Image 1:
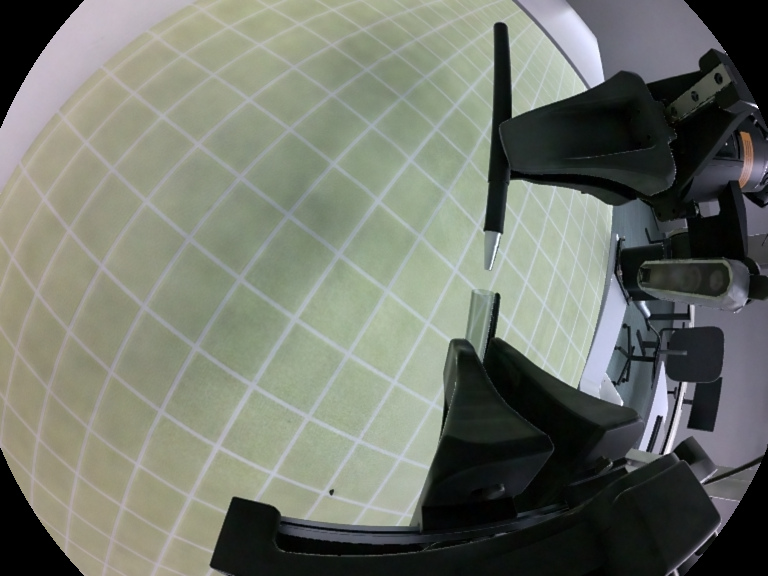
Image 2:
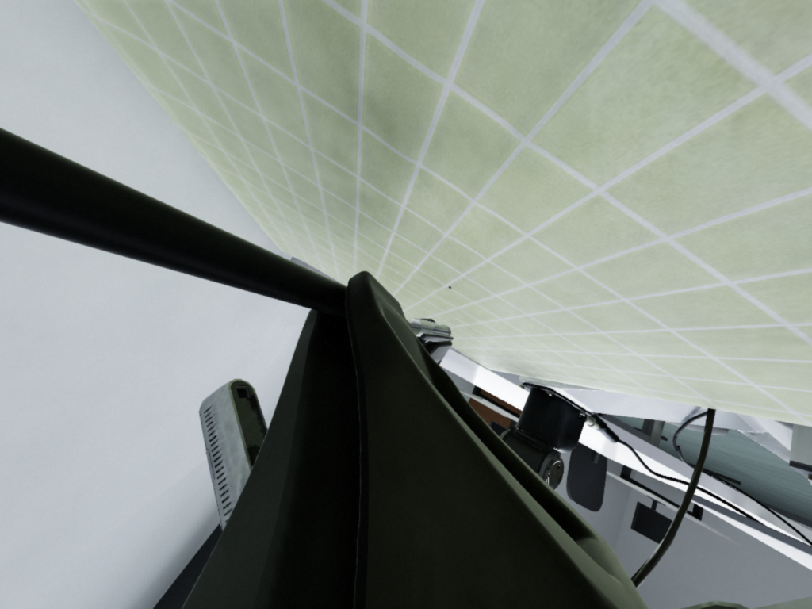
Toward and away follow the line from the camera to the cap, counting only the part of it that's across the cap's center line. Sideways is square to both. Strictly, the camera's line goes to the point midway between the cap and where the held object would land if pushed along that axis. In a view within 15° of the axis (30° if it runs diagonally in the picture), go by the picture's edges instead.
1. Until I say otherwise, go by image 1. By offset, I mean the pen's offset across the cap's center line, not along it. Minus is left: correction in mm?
-0.7 mm
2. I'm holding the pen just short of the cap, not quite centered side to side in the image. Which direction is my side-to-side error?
Rightward.
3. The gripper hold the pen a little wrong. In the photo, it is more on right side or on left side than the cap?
Right side
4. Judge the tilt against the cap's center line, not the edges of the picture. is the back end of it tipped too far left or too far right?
right
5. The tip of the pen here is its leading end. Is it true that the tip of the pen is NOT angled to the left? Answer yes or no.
no
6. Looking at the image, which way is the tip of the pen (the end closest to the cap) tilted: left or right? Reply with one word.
left
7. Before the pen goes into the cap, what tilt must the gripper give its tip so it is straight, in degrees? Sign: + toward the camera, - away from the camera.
-11°
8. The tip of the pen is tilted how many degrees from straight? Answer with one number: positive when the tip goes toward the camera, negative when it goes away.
+11°
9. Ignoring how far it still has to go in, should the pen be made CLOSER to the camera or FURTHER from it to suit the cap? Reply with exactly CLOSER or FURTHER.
CLOSER
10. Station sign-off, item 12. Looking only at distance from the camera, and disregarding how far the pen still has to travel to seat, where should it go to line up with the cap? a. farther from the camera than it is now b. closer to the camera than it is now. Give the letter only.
b
